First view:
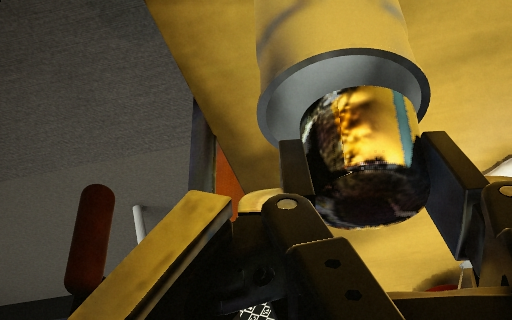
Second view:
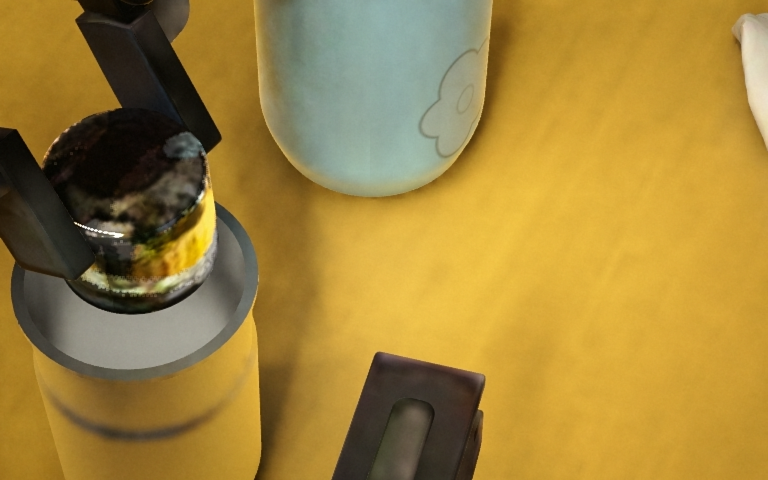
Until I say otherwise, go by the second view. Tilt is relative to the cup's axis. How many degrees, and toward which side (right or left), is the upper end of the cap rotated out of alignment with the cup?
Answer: 2° to the left
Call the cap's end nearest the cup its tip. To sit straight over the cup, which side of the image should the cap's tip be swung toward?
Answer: Left
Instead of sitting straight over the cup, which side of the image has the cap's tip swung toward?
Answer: Right
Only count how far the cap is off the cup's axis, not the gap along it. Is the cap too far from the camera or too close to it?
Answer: Too far from the camera, by 3.3 mm.
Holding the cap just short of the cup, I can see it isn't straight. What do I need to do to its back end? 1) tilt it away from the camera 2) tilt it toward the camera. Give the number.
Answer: 1
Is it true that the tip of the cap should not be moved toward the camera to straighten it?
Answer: No
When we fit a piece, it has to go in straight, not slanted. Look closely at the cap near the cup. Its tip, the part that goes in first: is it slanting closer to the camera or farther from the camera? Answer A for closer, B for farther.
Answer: B
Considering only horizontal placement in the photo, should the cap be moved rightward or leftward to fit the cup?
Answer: It should be moved leftward.
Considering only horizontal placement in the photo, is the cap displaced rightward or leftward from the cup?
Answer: It's displaced rightward.
